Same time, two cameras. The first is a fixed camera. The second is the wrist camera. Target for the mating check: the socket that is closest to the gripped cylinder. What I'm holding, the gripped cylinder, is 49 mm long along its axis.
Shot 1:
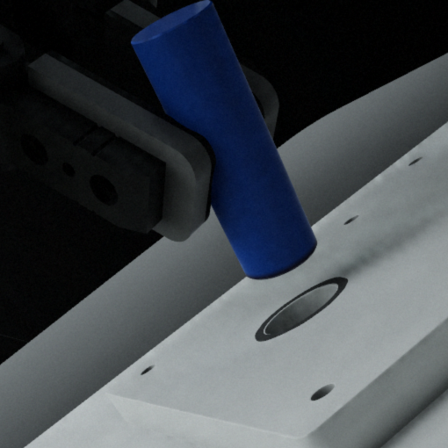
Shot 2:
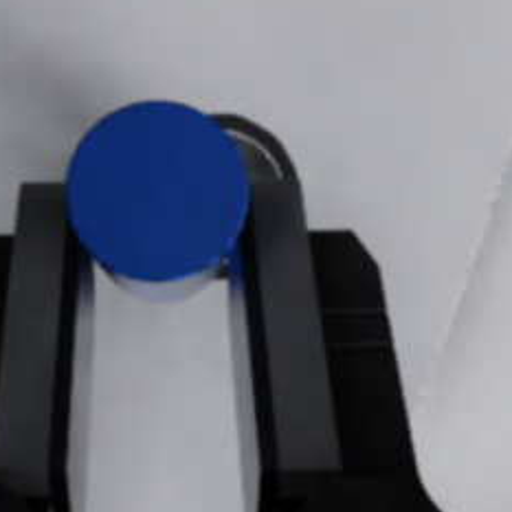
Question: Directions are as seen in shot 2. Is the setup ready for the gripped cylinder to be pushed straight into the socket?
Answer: No. Tilt the gripped cylinder's back end 2° left and 13° down in the image, pivoting on its leading end. Shift the gripped cylinder 6.3 mm right and 4.2 mm up in the image. Then guide it straight in.
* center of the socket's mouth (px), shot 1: [300, 308]
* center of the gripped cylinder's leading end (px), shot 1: [281, 259]
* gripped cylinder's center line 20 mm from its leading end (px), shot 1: [240, 169]
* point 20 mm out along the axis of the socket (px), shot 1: [245, 222]
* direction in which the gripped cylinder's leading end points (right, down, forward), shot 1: [0.39, 0.75, 0.54]
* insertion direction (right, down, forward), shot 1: [0.53, 0.77, 0.35]
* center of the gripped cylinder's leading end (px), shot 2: [161, 238]
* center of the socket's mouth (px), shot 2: [215, 196]
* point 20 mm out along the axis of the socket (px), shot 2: [212, 216]
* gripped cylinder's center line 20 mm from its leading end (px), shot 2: [160, 222]
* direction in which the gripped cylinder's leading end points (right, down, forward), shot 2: [0.09, 0.12, 0.99]
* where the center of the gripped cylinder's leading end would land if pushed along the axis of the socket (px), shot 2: [165, 228]
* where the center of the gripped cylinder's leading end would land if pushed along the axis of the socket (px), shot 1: [304, 295]
